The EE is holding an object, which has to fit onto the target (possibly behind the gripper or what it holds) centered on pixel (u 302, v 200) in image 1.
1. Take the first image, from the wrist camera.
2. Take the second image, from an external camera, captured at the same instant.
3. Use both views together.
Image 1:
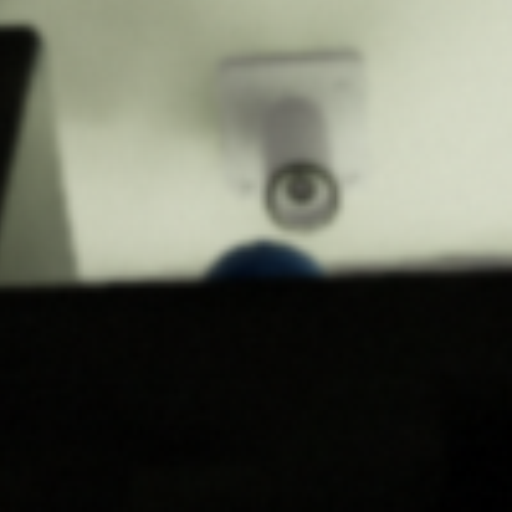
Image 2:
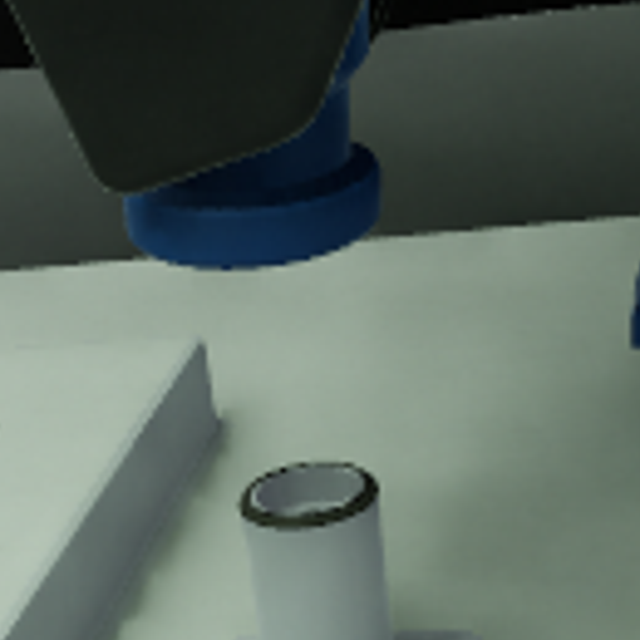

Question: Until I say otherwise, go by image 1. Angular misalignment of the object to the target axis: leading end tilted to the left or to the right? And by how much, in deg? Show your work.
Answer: Leading end at [264, 307]
10 mm back along its center line: [270, 367]
If it were straight, that would be at [268, 375]
The difference has a component of 2.3 px to the right
At about 10.43 px/mm, that's 2.3 / 10.43 = 0.2 mm
Its rear end leans asin(0.2 / 10) = 1° that way, so its leading end points to the left
Final answer: 1° left

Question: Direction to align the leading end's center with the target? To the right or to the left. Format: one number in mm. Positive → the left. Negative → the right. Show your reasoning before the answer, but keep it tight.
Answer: Leading end at [264, 307], target at [302, 200]
Gap along the axis ≈ 14.4 mm
Pushed straight on, it lands at [260, 223]
Its miss has a component of 44.1 px to the left
Scale that way ≈ 8.92 px/mm
Offset = 44.1 / 8.92 = 4.9 mm
Final answer: -4.9

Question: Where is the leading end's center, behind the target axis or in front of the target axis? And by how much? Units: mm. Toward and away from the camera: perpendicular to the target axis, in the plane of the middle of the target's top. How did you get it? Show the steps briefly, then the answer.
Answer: Image 1: leading end at [264, 307], target at [302, 200]
Image 2: leading end at [253, 227], target at [307, 489]
Let g be the gap along the axis, d the offset away from image 1's camera, and s the offset to the right in image 1
s ≈ -4.9 mm
In image 1 it looks 9.6 mm out along the axis: 0.53 g + 0.84 d + 0.02 s = 9.6
In image 2 it looks 15.3 mm out along the axis: 0.91 g + 0.1 d - 0.4 s = 15.3
Solving: g = 14.4 mm, d = 2.5 mm
Final answer: 2.5 mm behind

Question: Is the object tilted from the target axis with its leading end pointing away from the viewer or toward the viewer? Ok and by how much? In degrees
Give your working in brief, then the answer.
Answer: If it were straight, the object would be seen about 36° from end-on
It's seen about 31° from end-on
Its rear end leans 36 - 31 = 5° toward the viewer, so its leading end points away from the viewer
Final answer: 5° away
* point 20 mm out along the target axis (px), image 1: [315, 319]
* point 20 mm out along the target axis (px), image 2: [264, 147]
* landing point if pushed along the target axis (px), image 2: [283, 456]

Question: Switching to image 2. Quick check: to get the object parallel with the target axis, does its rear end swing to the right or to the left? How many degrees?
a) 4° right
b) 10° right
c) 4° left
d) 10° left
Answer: c

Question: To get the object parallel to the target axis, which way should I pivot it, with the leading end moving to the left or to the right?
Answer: right

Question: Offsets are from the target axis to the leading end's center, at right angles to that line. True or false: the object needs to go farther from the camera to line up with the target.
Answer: False

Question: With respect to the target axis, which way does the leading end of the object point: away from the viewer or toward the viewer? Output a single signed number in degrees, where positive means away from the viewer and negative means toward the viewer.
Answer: 2
